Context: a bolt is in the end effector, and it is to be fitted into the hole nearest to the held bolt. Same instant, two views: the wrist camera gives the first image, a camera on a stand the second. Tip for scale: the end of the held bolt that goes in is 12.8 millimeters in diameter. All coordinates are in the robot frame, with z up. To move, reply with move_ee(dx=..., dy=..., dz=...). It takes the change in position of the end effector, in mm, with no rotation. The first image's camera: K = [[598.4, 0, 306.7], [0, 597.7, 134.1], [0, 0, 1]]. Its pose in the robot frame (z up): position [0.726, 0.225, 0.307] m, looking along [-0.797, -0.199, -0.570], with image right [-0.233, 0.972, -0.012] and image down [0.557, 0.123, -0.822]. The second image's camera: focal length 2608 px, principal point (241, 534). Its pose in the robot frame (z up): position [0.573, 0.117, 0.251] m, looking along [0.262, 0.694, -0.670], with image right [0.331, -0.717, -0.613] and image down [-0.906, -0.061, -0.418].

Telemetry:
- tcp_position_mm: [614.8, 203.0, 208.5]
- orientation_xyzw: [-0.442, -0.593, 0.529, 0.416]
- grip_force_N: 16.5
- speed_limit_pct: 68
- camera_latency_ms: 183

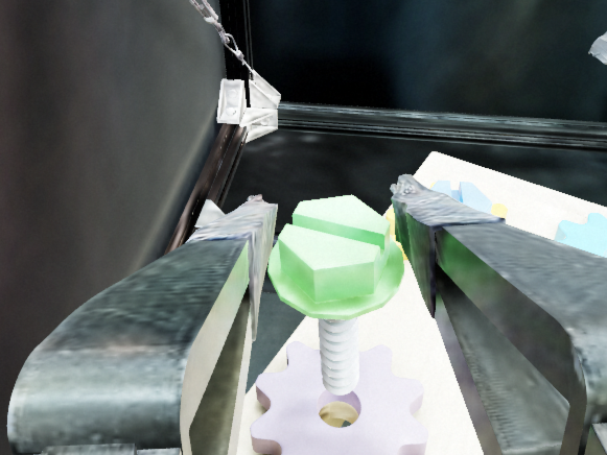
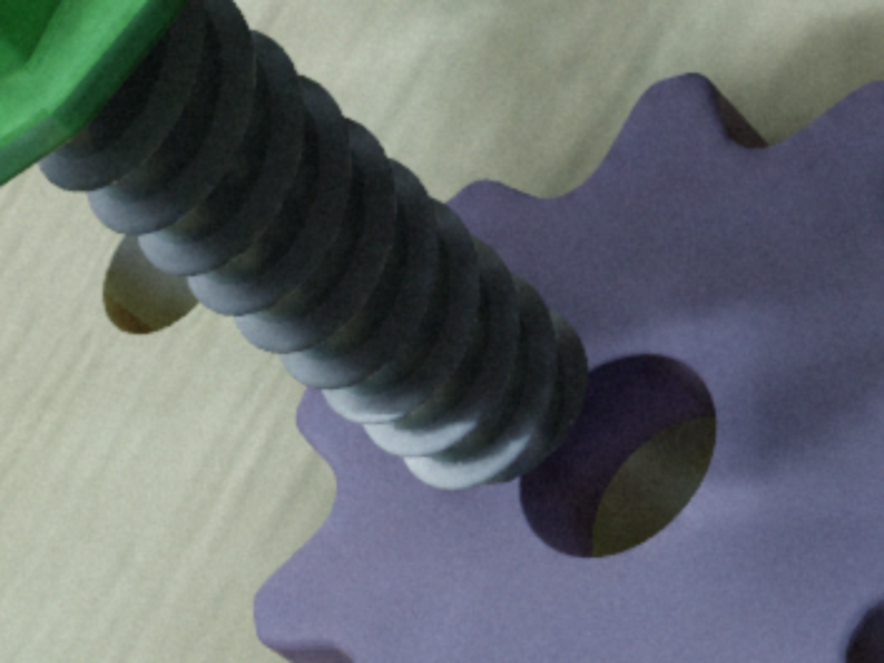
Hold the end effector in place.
move_ee(dx=0.0, dy=0.0, dz=0.0)
